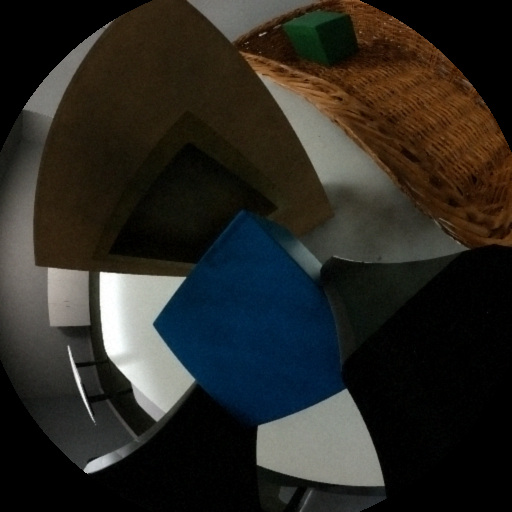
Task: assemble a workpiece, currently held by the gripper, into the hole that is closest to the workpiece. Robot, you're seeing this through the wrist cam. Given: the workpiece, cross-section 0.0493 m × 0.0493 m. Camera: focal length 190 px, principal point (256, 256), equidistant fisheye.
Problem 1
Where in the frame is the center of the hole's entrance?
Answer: (195, 227)
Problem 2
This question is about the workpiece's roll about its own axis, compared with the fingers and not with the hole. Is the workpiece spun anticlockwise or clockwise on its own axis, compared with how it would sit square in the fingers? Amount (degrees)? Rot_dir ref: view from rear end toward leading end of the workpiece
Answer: Clockwise, 1°
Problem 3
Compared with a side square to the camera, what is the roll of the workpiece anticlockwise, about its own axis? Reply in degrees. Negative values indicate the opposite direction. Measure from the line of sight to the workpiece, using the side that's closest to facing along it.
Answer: 26
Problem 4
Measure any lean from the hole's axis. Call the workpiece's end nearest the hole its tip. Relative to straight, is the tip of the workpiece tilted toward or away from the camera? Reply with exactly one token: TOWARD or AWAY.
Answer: TOWARD
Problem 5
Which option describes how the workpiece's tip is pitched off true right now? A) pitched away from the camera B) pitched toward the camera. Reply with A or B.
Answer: B
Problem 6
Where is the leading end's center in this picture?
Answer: (226, 268)
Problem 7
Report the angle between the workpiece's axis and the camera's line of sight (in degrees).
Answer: 76°
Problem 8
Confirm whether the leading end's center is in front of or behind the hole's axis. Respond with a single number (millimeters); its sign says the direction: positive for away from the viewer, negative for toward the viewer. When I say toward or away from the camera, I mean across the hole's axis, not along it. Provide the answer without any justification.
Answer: 6
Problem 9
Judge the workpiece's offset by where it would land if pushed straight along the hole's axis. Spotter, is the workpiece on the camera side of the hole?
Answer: No
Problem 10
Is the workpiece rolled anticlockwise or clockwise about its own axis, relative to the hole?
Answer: Clockwise
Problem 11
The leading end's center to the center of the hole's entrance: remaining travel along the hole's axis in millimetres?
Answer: 18 mm
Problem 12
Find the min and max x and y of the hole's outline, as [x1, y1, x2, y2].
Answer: [107, 141, 279, 264]
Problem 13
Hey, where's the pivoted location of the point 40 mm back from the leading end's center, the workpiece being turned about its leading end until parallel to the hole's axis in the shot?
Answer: (268, 369)
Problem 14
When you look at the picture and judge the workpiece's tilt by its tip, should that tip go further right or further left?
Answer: The tip should go further right.
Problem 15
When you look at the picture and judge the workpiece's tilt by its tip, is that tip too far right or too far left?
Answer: The tip is too far left.
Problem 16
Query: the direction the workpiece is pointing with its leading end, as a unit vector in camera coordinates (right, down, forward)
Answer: [-0.66, -0.72, 0.20]
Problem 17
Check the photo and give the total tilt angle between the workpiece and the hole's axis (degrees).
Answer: 20°
